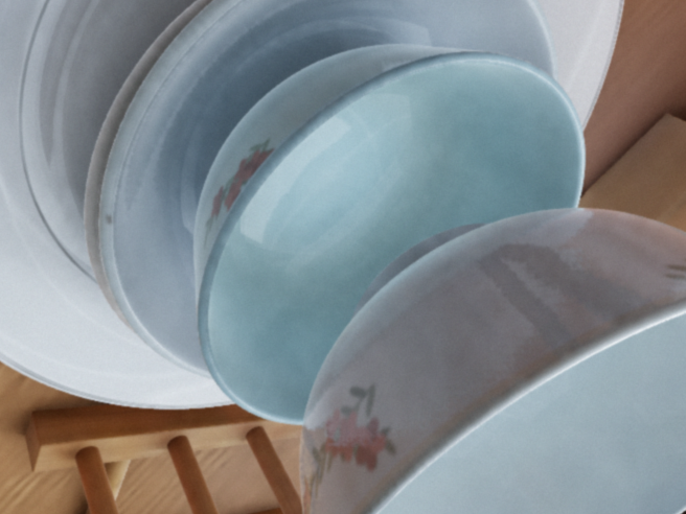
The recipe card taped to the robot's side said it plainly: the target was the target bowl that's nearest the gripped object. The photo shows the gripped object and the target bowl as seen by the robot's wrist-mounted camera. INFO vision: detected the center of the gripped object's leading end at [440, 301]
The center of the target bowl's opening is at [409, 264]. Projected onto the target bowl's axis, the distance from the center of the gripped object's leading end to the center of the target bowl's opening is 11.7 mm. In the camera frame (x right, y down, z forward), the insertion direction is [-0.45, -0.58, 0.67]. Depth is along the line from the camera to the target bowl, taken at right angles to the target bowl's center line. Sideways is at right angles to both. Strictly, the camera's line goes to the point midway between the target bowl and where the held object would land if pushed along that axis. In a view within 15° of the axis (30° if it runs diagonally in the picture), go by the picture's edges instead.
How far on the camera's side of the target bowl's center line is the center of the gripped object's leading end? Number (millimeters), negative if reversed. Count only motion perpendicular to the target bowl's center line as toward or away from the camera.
-4.6
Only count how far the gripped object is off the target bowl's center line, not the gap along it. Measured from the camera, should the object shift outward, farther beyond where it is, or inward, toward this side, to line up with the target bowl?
Inward
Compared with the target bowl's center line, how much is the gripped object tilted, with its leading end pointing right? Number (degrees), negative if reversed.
5
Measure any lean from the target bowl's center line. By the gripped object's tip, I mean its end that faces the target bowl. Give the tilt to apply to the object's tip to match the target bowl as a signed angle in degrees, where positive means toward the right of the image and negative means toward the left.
-5°
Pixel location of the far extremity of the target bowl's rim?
[478, 341]
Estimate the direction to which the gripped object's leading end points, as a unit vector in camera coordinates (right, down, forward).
[-0.37, -0.63, 0.68]
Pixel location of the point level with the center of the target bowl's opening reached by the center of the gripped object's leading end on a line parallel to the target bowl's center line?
[415, 273]
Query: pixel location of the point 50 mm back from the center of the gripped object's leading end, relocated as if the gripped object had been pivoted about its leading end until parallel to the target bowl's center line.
[578, 455]
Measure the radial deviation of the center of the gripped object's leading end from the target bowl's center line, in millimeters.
4.6 mm
